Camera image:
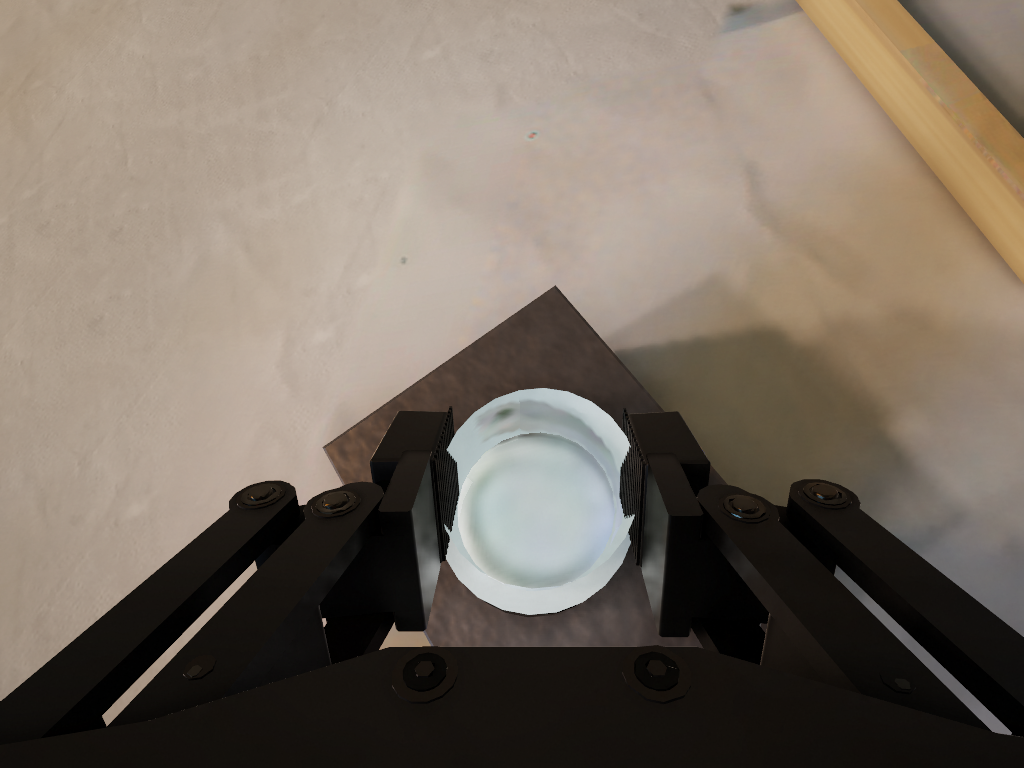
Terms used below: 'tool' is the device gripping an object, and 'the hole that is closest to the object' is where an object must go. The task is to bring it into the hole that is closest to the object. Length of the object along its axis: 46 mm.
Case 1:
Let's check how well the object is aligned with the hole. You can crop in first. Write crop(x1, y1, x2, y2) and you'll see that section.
crop(380, 380, 690, 690)
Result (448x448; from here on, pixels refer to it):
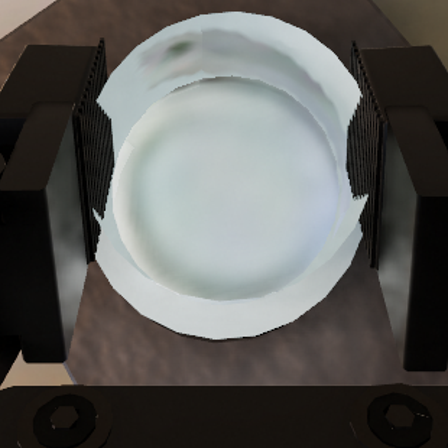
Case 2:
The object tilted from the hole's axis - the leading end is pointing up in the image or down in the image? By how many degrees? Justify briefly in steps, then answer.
Leading end at x=223, y=204
30 mm back along its center line: x=223, y=175
If it were straight, that would be at x=190, y=173
The difference has a component of 2.6 px down in the image
At about 8.41 px/mm, that's 2.6 / 8.41 = 0.3 mm
Its rear end leans asin(0.3 / 30) = 1° that way, so its leading end points up in the image
So: 1° up
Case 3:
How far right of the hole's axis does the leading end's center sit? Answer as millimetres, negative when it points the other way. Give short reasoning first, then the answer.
Leading end at x=223, y=204, hole at x=223, y=207
Gap along the axis ≈ 2.4 mm
Pushed straight in, it lands at x=225, y=206
Its miss has a component of 2.1 px right
Scale that way ≈ 6.35 px/mm
Offset = 2.1 / 6.35 = 0.3 mm
So: 0.3
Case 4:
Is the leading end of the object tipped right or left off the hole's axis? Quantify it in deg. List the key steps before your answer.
Leading end at x=223, y=204
30 mm back along its center line: x=223, y=175
If it were straight, that would be at x=190, y=173
The difference has a component of 32.9 px right
At about 8.25 px/mm, that's 32.9 / 8.25 = 4.0 mm
Its rear end leans asin(4.0 / 30) = 8° that way, so its leading end points left
So: 8° left
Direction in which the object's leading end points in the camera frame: [0.04, 0.34, 0.94]
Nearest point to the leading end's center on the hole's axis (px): x=221, y=205
